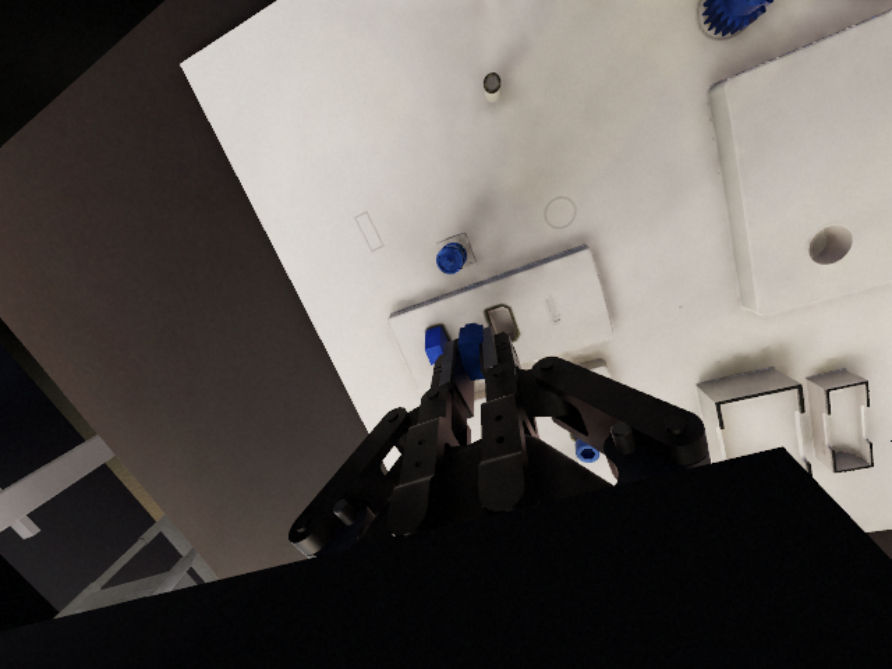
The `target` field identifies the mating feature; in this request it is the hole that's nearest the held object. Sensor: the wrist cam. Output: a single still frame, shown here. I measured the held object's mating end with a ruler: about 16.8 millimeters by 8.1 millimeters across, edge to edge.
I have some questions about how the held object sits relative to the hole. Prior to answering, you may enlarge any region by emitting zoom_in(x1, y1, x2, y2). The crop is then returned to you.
zoom_in(400, 260, 540, 400)
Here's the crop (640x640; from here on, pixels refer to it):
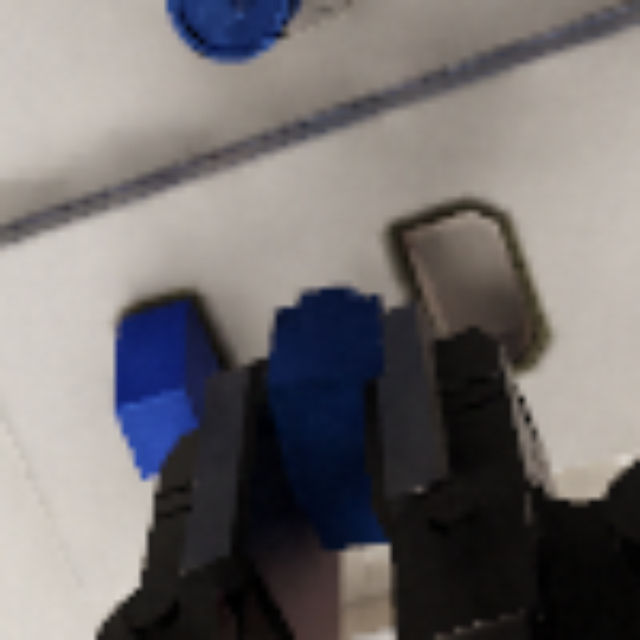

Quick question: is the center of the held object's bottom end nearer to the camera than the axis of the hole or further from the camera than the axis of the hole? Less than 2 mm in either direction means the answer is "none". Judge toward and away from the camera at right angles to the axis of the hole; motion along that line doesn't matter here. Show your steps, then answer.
Leading end at [344, 349], hole at [471, 294]
Gap along the axis ≈ 11.5 mm
Pushed straight in, it lands at [351, 316]
Its miss has a component of 36.5 px further from the camera
Scale that way ≈ 7.78 px/mm
Offset = 36.5 / 7.78 = 4.7 mm
Answer: further

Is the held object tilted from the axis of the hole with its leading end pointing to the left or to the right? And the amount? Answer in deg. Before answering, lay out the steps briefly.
Leading end at [344, 349]
20 mm back along its center line: [344, 436]
If it were straight, that would be at [330, 416]
The difference has a component of 15.9 px to the right
At about 9.49 px/mm, that's 15.9 / 9.49 = 1.7 mm
Its tail end leans asin(1.7 / 20) = 5° that way, so its leading end points to the left
Answer: left, 5 deg

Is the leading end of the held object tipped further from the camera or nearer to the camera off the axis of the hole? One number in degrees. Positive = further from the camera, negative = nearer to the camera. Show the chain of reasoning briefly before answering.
If it were straight, the held object would be seen about 21° from end-on
It's seen about 27° from end-on
Its tail end leans 27 - 21 = 6° further from the camera, so its leading end points nearer to the camera
Answer: -6

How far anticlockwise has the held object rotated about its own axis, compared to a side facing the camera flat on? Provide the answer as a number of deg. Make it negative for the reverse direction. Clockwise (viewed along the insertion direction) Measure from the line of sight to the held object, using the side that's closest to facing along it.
11

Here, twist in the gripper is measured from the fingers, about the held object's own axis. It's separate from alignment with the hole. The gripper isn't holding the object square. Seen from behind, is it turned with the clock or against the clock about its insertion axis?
It's turned with the clock.

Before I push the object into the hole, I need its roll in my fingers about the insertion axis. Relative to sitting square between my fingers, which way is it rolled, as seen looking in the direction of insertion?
Clockwise

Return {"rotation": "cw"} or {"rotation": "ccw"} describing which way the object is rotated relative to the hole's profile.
{"rotation": "cw"}

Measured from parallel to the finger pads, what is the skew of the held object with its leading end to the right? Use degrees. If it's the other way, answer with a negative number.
0

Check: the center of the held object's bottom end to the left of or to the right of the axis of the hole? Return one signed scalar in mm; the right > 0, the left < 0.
-14.0

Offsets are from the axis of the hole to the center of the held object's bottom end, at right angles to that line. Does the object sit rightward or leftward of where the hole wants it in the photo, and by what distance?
Leftward, 14.0 mm
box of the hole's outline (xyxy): [401, 215, 534, 377]
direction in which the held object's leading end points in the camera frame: [0.07, -0.46, 0.89]
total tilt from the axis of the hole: 8 deg
